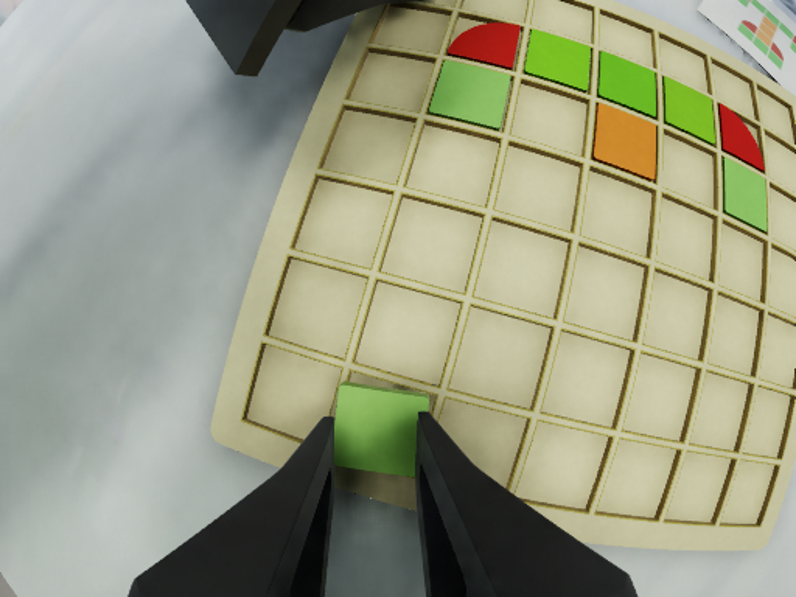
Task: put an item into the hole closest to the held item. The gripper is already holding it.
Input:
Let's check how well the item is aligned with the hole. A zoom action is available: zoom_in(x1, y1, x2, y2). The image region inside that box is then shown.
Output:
zoom_in(260, 270, 480, 490)
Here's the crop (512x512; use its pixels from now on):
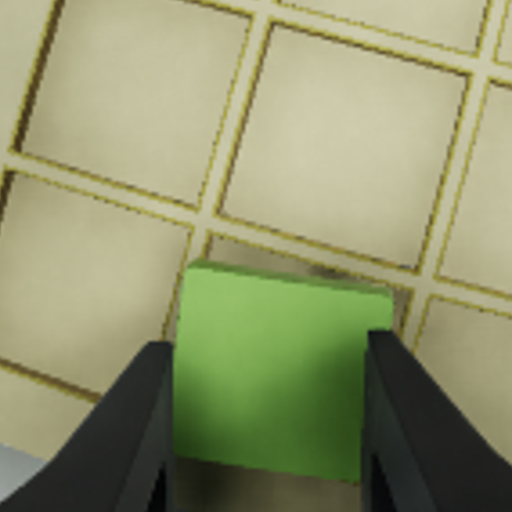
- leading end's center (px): [277, 368]
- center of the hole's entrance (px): [282, 360]
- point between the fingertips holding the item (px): [267, 374]
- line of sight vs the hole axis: 11°
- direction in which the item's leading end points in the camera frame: [0.01, -0.07, 1.00]
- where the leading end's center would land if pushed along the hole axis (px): [281, 361]
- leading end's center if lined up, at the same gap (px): [279, 366]
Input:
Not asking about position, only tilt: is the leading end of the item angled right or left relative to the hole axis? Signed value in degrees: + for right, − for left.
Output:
-3
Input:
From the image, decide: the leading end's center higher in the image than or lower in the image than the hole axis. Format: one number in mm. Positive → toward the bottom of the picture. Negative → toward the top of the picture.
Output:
0.2
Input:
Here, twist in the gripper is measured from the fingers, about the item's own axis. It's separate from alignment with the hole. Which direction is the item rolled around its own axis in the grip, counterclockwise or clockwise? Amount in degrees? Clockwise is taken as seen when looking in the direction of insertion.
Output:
clockwise, 7°
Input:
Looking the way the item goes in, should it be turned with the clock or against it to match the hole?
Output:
With it
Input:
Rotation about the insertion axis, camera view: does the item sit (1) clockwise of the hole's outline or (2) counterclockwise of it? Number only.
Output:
2
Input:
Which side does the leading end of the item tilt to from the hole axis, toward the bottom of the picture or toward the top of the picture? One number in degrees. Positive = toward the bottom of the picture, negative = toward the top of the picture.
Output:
-12
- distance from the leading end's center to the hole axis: 0.3 mm
